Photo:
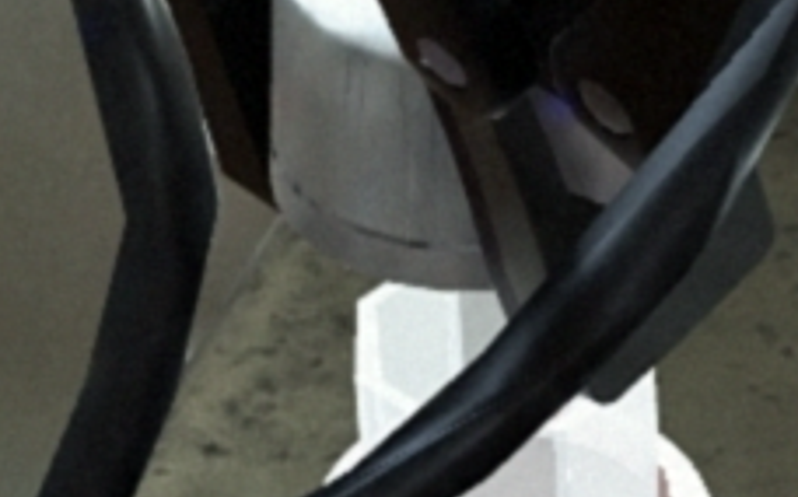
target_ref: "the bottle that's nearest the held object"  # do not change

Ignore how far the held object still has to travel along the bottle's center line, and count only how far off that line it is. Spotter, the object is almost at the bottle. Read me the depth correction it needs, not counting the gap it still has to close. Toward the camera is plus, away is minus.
+9 mm
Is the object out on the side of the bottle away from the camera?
Yes
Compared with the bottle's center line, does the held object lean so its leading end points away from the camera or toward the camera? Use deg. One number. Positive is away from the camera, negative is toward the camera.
-3.8
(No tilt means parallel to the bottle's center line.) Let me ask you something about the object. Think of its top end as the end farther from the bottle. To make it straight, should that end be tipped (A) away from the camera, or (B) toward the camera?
B
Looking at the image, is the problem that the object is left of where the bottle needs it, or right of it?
It's left of it.
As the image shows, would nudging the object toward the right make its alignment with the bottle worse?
No
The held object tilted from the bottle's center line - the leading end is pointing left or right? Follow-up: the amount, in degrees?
Left, 4.3°
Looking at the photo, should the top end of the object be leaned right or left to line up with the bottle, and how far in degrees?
Left, 4.3°
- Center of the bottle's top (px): (504, 334)
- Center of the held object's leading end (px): (466, 178)
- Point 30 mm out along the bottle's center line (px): (483, 38)
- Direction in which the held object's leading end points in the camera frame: [0.03, 0.83, 0.55]
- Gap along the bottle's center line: 9 mm
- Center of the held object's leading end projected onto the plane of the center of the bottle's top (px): (472, 263)
